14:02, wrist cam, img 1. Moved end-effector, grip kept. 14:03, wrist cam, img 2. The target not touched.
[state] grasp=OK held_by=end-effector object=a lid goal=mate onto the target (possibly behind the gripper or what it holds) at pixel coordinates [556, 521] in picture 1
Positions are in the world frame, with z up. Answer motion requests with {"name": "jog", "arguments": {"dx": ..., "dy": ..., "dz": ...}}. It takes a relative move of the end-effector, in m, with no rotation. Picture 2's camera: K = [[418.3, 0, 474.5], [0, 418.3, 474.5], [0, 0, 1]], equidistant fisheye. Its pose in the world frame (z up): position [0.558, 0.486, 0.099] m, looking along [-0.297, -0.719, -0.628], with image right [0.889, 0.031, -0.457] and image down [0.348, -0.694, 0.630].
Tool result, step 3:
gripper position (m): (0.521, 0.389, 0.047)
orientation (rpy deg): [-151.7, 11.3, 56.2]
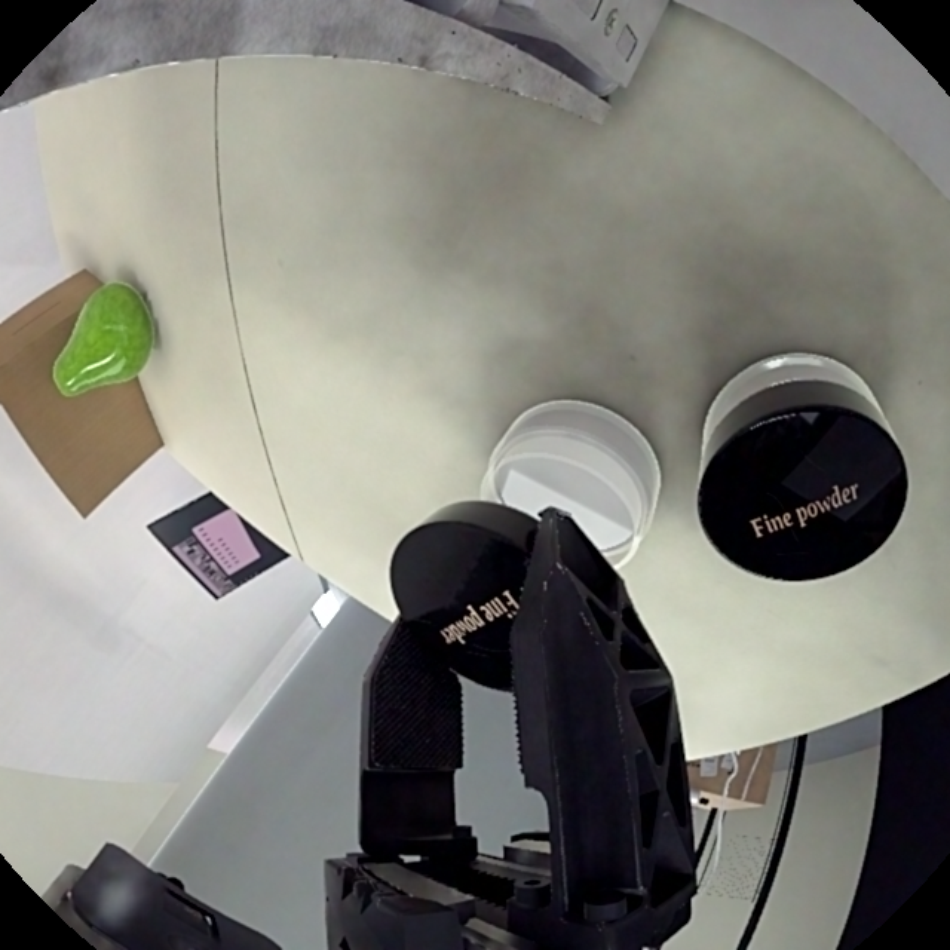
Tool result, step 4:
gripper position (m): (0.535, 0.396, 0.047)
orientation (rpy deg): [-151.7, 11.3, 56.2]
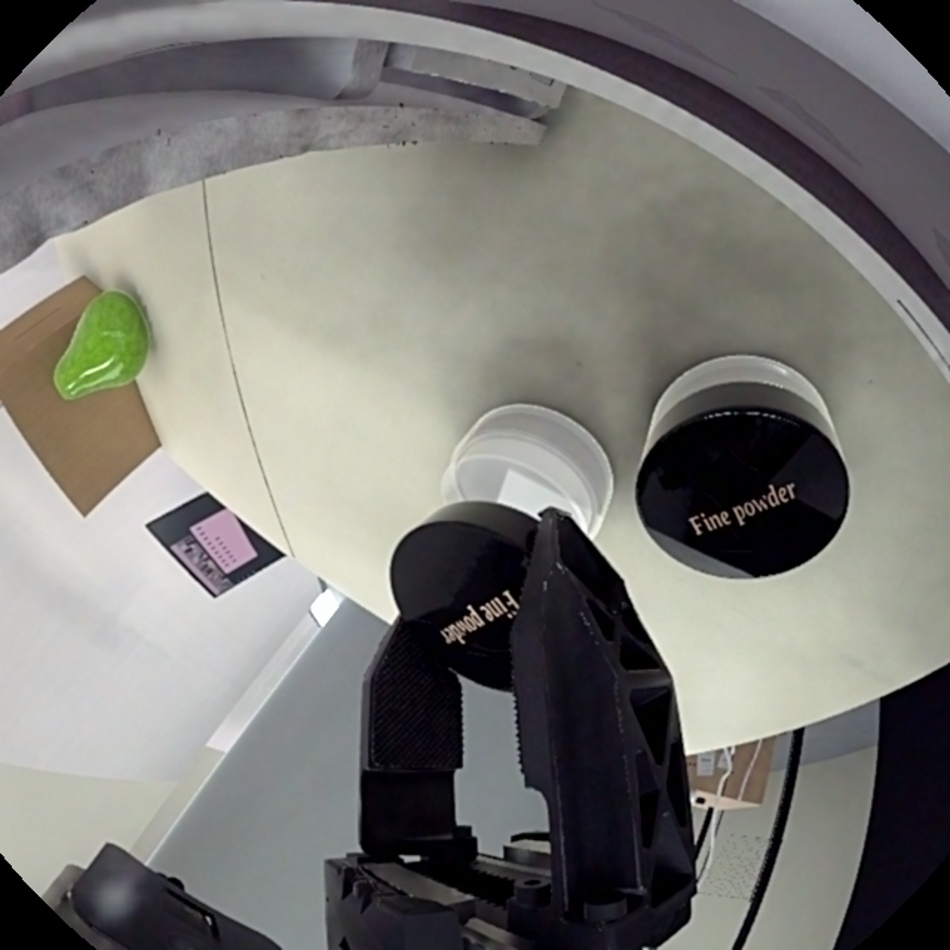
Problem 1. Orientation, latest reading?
[-151.7, 11.3, 56.2]
